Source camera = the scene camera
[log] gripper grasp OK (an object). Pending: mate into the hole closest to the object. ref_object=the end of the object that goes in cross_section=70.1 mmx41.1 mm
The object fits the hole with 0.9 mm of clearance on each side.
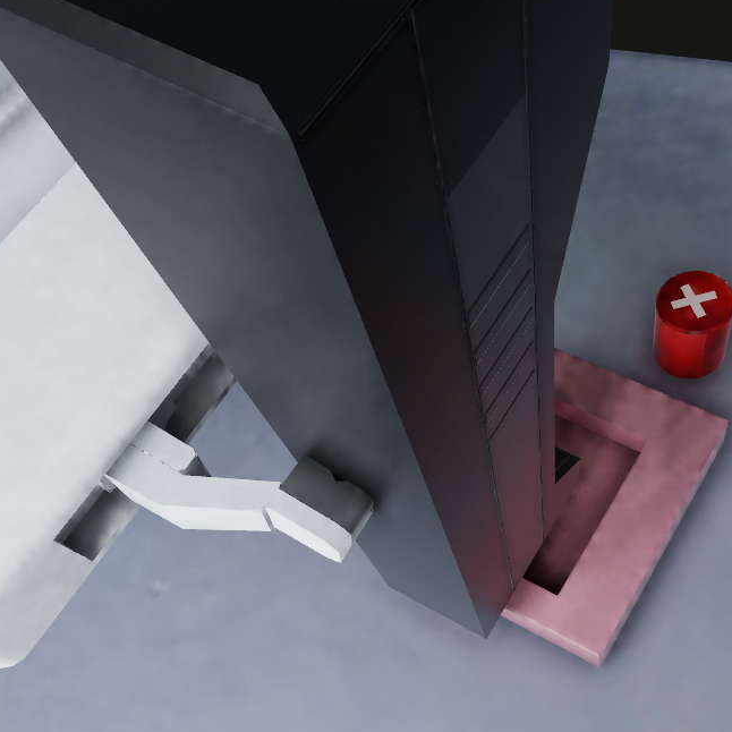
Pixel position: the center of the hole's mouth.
(555,491)
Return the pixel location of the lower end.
(485,533)
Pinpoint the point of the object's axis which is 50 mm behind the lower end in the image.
(471,474)
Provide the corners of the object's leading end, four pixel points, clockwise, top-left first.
(484,436), (578,482), (486,639), (389,586)
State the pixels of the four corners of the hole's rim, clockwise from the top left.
(552,397), (648,439), (557,596), (459,545)
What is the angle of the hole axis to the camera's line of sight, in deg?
26.3 degrees
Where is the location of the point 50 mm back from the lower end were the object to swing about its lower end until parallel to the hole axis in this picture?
(457,470)
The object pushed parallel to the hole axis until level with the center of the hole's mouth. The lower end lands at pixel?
(487,536)
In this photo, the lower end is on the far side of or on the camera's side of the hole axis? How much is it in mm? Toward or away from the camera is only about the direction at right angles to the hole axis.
camera's side, 9.5 mm
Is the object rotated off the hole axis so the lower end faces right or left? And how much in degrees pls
left, 4.3 degrees
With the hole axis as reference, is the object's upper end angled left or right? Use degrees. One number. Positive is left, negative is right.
-4.3
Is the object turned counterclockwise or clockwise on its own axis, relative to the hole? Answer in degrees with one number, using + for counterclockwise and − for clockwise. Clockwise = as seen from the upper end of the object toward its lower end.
+0.9
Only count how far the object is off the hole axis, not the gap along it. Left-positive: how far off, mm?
29.5 mm
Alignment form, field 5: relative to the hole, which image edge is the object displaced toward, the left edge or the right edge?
Left edge
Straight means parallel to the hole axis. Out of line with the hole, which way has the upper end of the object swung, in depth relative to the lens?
Toward the lens
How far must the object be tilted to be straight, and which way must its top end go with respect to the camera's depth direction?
3.1 degrees, top end away from the camera
